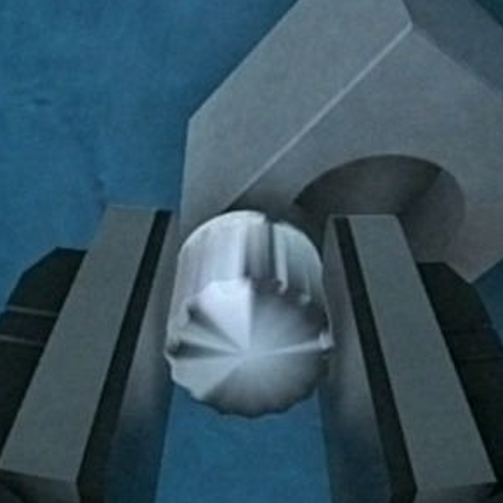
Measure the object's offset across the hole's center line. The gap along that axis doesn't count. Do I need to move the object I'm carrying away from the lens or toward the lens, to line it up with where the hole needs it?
I need to move it toward the lens.
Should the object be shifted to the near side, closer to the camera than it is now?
Yes
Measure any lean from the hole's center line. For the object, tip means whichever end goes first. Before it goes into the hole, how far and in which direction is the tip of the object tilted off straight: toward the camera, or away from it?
28° away from the camera
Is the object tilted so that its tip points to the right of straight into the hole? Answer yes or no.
no
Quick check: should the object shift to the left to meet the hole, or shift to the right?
It should shift to the right.
